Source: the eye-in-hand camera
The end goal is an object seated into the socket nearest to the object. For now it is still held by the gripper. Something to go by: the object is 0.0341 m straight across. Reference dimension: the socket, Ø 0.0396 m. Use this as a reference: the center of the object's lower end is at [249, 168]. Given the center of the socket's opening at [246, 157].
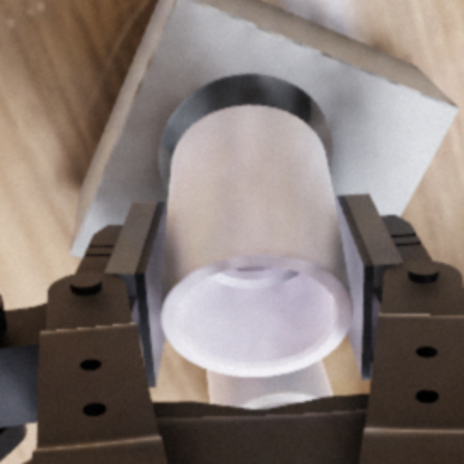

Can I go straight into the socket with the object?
No. Swing the object's back end 8° right and 11° towards the camera, pivoting on its leading end. Then slide it straight in.

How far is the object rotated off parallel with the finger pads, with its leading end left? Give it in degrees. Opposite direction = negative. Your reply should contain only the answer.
1

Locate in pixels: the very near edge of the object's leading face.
[229, 106]

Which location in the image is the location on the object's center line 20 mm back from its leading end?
[252, 230]

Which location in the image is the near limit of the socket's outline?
[224, 77]

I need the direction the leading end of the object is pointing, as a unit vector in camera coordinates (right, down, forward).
[-0.05, -0.50, 0.87]

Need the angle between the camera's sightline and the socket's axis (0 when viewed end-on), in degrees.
26

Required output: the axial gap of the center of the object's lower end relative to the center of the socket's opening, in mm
5.5

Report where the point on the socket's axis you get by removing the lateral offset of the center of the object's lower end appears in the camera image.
[249, 167]

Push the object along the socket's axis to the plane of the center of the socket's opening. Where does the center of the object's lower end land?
[246, 157]
